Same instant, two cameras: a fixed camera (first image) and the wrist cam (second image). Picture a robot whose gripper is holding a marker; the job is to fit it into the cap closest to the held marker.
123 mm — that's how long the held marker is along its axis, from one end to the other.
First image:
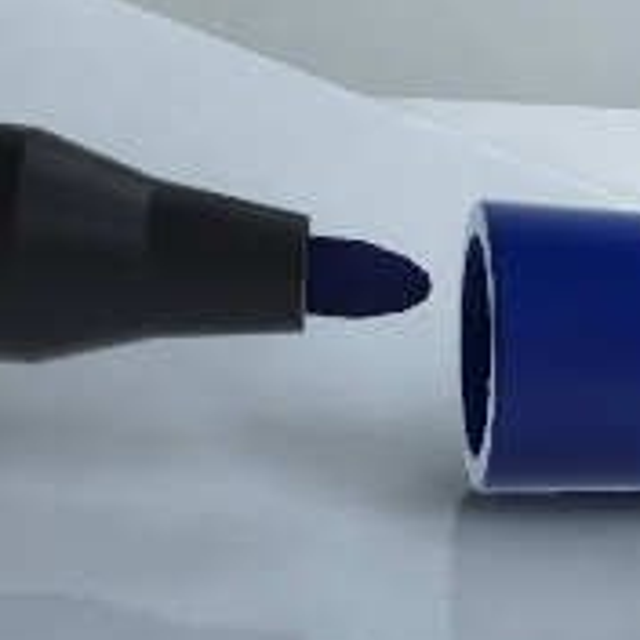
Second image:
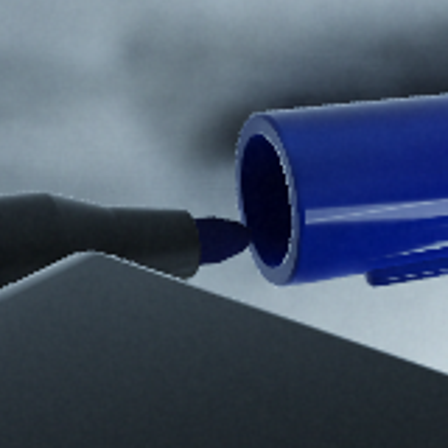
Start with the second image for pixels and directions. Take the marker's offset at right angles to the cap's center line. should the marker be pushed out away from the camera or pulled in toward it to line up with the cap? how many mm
pushed out away from the camera, 1.9 mm
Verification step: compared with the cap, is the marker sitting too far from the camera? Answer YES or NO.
NO
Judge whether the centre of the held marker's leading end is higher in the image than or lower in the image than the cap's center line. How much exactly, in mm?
3.2 mm lower
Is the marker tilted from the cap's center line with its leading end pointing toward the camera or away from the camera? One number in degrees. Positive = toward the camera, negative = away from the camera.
-5
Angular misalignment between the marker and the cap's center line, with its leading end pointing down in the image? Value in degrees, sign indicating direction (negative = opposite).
1
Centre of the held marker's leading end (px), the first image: [432, 287]
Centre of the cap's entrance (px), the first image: [475, 346]
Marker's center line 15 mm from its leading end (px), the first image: [156, 259]
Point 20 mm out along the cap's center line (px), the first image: [112, 335]
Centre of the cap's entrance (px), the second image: [265, 200]
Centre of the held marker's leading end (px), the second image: [251, 235]
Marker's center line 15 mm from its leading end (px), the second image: [108, 252]
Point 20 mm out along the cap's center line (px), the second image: [72, 227]
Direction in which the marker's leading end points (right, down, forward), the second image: [0.95, -0.11, 0.29]
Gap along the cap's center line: 2.7 mm
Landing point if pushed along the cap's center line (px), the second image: [276, 232]
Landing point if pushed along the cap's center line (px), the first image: [478, 289]
